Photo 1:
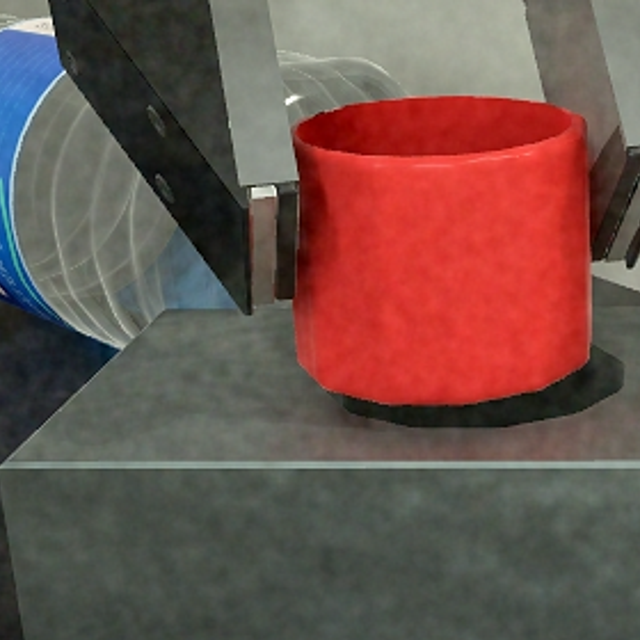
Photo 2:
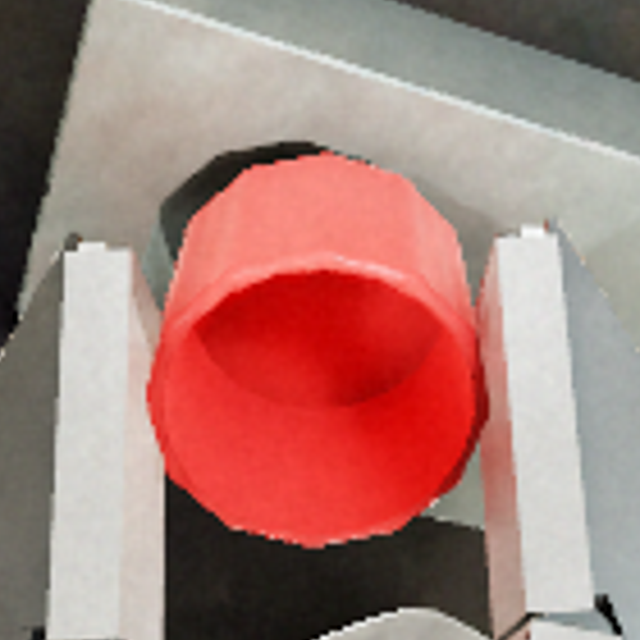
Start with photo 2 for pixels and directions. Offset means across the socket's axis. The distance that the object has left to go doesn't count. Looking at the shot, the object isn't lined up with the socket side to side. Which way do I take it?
Left
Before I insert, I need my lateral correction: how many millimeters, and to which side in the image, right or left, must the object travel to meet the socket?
4 mm, left
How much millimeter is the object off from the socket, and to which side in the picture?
4 mm to the right
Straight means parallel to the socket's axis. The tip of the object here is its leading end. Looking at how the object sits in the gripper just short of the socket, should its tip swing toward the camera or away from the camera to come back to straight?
Its tip should swing 2.9° toward the camera.
